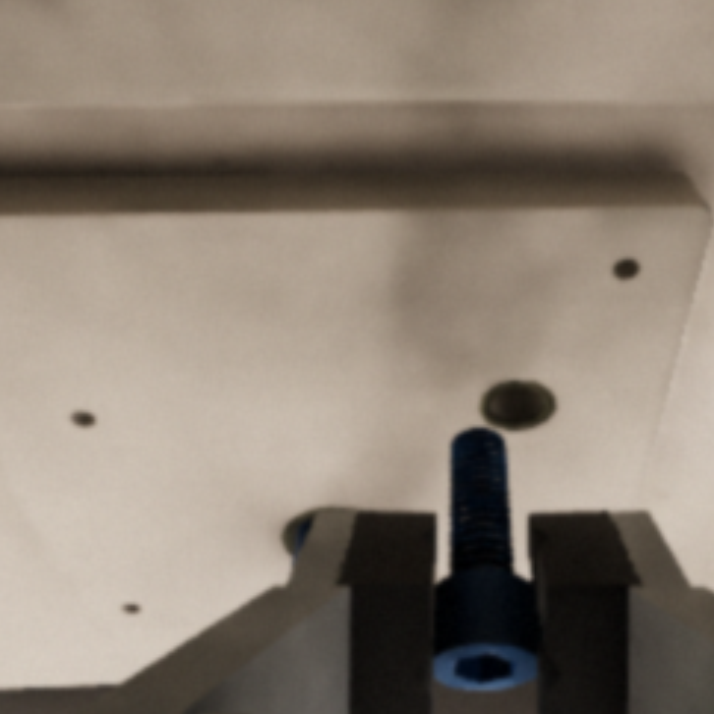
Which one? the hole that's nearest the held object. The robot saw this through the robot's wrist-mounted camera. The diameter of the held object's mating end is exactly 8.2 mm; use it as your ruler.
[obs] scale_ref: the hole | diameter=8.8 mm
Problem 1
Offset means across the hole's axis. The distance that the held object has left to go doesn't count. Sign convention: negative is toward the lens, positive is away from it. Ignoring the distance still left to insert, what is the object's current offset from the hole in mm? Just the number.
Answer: -4.3
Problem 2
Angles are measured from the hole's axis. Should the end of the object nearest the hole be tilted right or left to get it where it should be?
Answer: left
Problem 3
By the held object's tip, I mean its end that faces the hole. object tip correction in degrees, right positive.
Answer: -2
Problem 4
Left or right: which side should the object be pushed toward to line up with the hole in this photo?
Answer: right
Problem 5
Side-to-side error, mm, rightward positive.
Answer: -6.6 mm
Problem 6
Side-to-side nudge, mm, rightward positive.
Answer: 6.6 mm
